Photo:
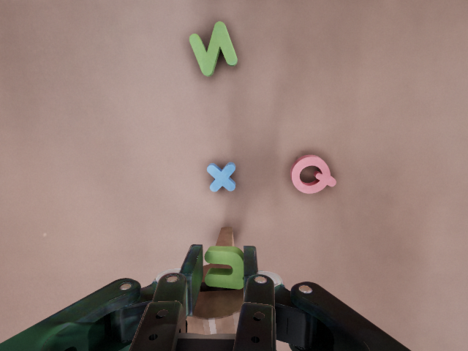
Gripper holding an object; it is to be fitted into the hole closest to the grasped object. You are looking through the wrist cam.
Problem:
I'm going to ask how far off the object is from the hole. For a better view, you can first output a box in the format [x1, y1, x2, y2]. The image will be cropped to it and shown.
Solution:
[150, 221, 280, 351]
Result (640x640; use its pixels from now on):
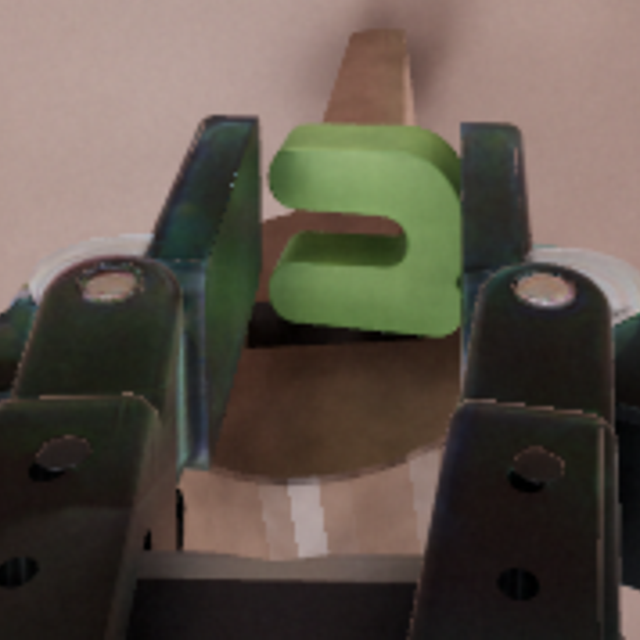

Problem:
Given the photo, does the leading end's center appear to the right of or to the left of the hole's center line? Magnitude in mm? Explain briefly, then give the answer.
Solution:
Leading end at (376, 316), hole at (329, 320)
Gap along the axis ≈ 5.7 mm
Pushed straight in, it lands at (381, 355)
Its miss has a component of 47.6 px right
Scale that way ≈ 7.86 px/mm
Offset = 47.6 / 7.86 = 6.1 mm
Final answer: 6.1 mm right

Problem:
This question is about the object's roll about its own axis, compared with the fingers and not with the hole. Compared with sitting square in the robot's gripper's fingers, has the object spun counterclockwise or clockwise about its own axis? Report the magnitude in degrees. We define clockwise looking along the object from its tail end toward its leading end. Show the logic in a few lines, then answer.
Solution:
Across its leading end, its midline runs from (293, 313) to (462, 319)
Square in the fingers, that would run from (291, 319) to (462, 313)
So it's rolled about 7° clockwise
Final answer: 7° clockwise

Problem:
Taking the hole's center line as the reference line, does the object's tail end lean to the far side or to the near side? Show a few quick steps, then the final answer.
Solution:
Leading end at (376, 316)
20 mm back along its center line: (369, 161)
If it were straight, that would be at (358, 175)
The difference has a component of 13.3 px to the far side
At about 4.54 px/mm, that's 13.3 / 4.54 = 2.9 mm
Its tail end leans asin(2.9 / 20) = 8° that way, so its leading end points to the near side
Final answer: far side

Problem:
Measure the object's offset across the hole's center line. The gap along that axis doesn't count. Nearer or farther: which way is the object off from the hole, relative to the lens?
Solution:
Nearer
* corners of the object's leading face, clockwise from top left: (300, 295), (465, 301), (458, 338), (284, 331)
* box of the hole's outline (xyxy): [227, 292, 426, 349]
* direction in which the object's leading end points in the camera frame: [0.04, 0.99, 0.12]
